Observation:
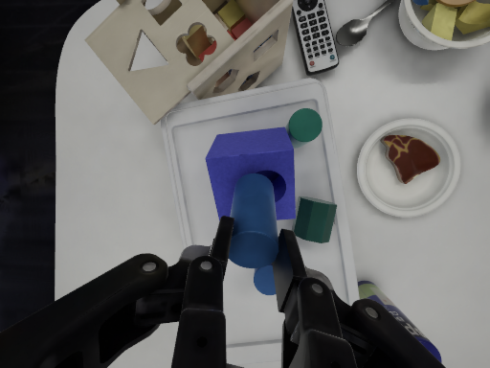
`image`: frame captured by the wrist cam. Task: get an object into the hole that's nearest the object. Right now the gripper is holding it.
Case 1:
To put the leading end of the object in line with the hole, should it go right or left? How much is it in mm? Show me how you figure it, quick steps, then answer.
Leading end at (254, 189), hole at (266, 188)
Gap along the axis ≈ 3.8 mm
Pushed straight in, it lands at (254, 187)
Its miss has a component of 12.1 px left
Scale that way ≈ 1.29 px/mm
Offset = 12.1 / 1.29 = 9.4 mm
=> right, 9.4 mm

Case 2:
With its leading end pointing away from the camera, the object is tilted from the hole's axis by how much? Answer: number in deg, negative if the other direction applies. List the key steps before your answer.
If it were straight, the object would be seen about 31° from end-on
It's seen about 34° from end-on
Its rear end leans 34 - 31 = 3° away from the camera, so its leading end points towards the camera
=> -3

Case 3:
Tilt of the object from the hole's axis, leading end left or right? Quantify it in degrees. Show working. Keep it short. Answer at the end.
Leading end at (254, 189)
50 mm back along its center line: (252, 238)
If it were straight, that would be at (253, 234)
The difference has a component of 1.3 px left
At about 1.74 px/mm, that's 1.3 / 1.74 = 0.7 mm
Its rear end leans asin(0.7 / 50) = 1° that way, so its leading end points right
=> right, 1°

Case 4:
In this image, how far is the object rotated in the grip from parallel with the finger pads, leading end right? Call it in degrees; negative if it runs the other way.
-1

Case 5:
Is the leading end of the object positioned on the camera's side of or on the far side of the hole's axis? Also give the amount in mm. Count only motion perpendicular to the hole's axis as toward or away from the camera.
camera's side, 1.0 mm

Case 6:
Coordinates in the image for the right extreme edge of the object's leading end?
(273, 189)

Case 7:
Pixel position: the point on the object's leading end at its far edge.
(254, 205)

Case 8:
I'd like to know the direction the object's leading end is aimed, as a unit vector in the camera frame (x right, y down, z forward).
[0.05, -0.54, 0.84]

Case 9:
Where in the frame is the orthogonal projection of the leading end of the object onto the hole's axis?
(266, 190)
